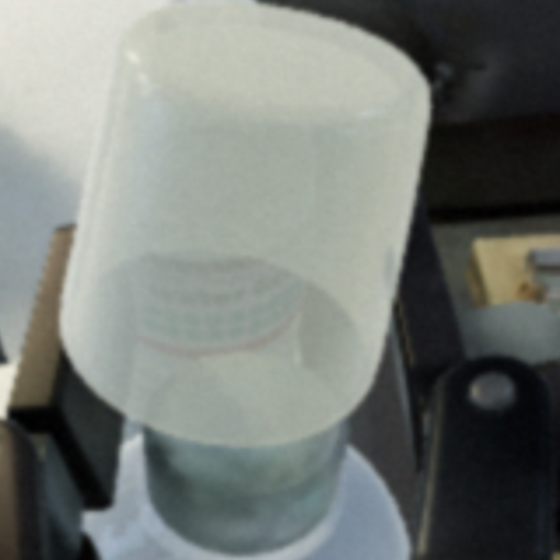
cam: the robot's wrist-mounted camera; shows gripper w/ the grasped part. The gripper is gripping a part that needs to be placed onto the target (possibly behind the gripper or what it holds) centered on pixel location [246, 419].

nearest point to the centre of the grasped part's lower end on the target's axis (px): (251, 357)
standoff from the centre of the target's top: 13.0 mm
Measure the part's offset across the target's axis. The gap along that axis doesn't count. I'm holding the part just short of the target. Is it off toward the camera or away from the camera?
It's off away from the camera.
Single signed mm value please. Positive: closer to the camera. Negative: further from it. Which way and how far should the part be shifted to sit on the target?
3.8
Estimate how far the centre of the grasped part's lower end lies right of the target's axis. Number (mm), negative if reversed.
-3.9
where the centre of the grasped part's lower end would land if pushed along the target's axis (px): (217, 396)
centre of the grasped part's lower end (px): (220, 333)
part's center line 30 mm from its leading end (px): (265, 119)
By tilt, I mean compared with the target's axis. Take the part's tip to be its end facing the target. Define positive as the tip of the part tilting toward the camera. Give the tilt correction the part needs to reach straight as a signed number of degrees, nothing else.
-8
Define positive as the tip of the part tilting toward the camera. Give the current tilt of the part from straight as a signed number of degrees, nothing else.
8
